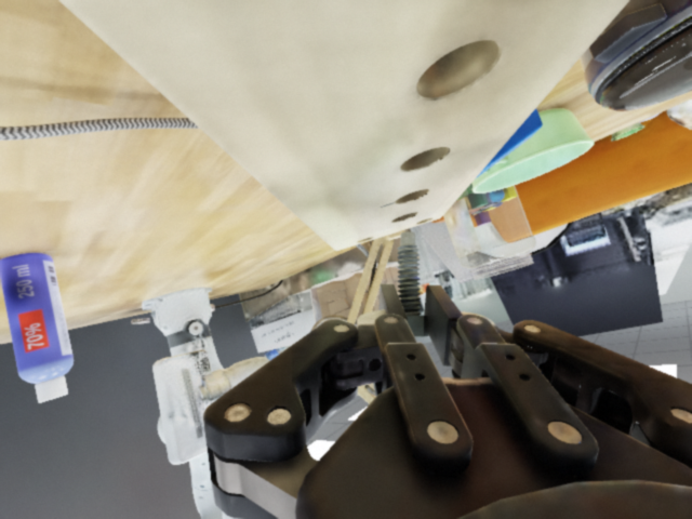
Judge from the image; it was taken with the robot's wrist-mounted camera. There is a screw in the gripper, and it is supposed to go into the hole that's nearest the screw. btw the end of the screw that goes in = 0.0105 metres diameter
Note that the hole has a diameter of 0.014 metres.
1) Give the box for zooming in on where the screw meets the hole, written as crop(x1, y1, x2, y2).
crop(330, 170, 480, 320)
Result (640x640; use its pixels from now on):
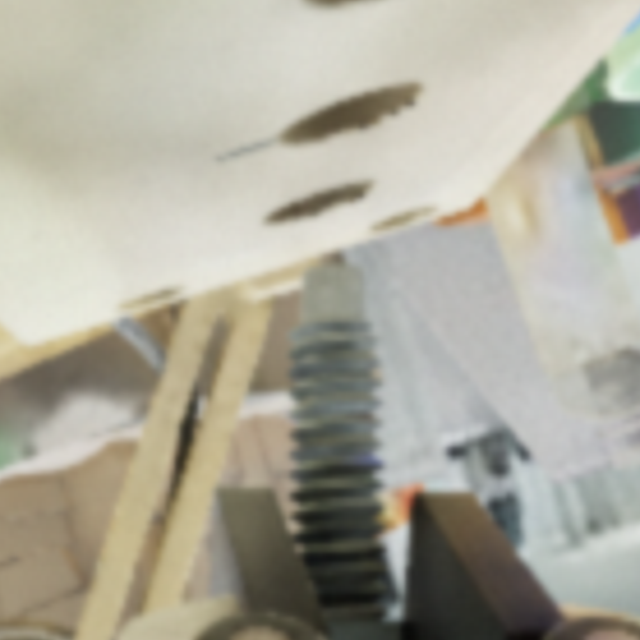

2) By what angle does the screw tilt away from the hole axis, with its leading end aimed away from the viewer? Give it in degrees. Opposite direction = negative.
+7

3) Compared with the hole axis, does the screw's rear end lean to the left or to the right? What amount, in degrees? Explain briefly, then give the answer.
Leading end at (333, 269)
30 mm back along its center line: (338, 521)
If it were straight, that would be at (411, 510)
The difference has a component of 72.5 px to the left
At about 8.69 px/mm, that's 72.5 / 8.69 = 8.3 mm
Its rear end leans asin(8.3 / 30) = 16° that way, so its leading end points to the right
Answer: 16 degrees left

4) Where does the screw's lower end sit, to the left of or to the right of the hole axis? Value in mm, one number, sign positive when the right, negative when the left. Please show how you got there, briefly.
Leading end at (333, 269), hole at (319, 203)
Gap along the axis ≈ 8.1 mm
Pushed straight in, it lands at (312, 205)
Its miss has a component of 7.6 px to the left
Scale that way ≈ 8.48 px/mm
Offset = 7.6 / 8.48 = 0.9 mm
Answer: -0.9

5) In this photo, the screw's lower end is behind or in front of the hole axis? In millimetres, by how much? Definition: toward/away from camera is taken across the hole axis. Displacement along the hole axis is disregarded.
Unclear from this view: somewhere between 3.0 mm in front and 11.0 mm behind. I'd look again from closer, or from another side.

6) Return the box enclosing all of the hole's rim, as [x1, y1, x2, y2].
[263, 182, 376, 224]

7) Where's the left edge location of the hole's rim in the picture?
(263, 222)

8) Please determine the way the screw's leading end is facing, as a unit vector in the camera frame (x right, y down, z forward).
[0.01, -0.99, 0.17]

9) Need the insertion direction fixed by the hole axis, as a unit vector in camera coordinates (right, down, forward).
[-0.29, -0.95, 0.11]

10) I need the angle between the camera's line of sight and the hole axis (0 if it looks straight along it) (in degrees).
80

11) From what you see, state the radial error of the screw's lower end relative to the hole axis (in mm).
0.9
